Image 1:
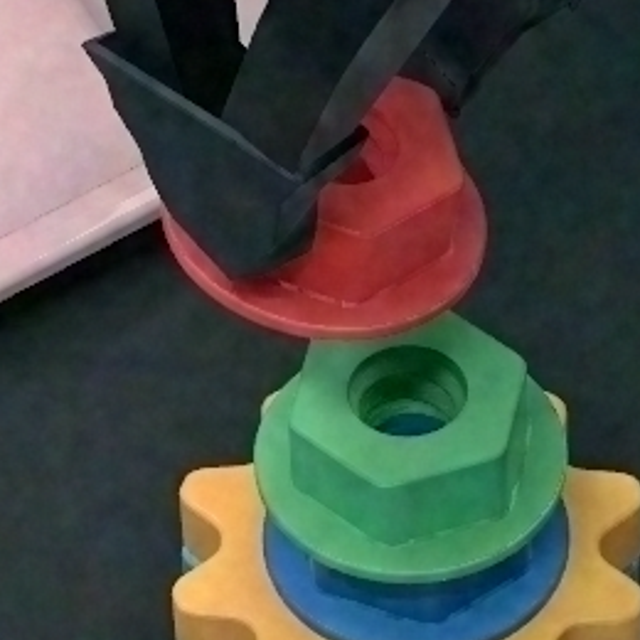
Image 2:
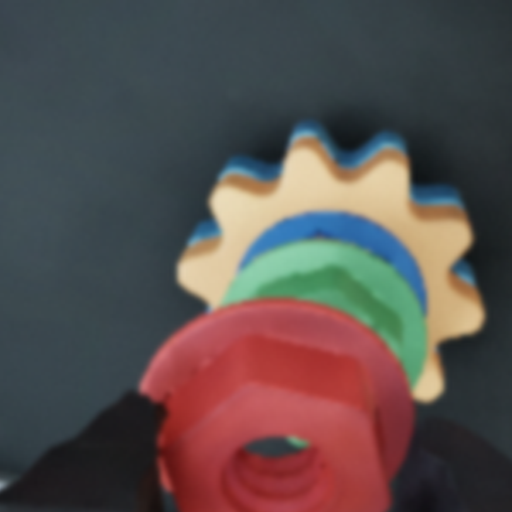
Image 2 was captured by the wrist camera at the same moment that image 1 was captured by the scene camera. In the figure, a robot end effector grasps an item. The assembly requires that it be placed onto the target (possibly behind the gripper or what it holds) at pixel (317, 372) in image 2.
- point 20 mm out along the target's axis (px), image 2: [309, 442]
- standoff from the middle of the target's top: 26.3 mm
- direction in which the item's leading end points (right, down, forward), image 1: [-0.08, 0.71, 0.70]

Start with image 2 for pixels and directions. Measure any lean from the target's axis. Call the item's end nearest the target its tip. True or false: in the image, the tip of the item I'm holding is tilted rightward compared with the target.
False

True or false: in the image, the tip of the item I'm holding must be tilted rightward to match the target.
True

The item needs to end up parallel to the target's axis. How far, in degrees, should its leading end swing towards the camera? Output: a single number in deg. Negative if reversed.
-7

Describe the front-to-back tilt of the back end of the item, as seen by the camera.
Leaning away from the camera
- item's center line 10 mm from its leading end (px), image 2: [277, 467]
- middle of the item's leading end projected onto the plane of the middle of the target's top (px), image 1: [329, 387]
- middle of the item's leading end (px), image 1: [322, 223]
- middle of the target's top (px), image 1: [409, 388]
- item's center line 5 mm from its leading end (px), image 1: [328, 190]

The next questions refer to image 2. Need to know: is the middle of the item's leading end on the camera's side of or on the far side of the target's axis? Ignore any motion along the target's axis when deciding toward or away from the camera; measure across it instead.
camera's side

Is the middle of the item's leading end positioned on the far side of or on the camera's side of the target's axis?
camera's side
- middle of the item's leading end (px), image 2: [274, 414]
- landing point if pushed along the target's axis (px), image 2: [290, 325]
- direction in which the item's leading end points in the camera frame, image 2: [0.01, -0.40, 0.92]
